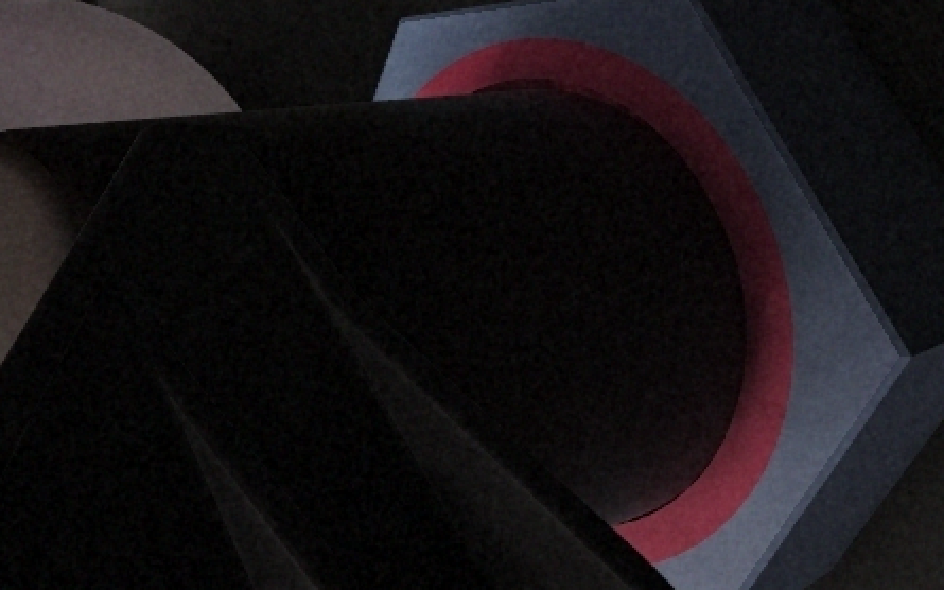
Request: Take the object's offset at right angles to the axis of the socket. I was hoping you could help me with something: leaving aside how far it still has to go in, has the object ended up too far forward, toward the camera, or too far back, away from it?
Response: forward
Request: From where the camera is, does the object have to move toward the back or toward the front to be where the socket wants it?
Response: back
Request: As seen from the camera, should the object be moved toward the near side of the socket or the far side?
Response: far
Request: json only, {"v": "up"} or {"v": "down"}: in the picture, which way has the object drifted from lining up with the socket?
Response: {"v": "down"}
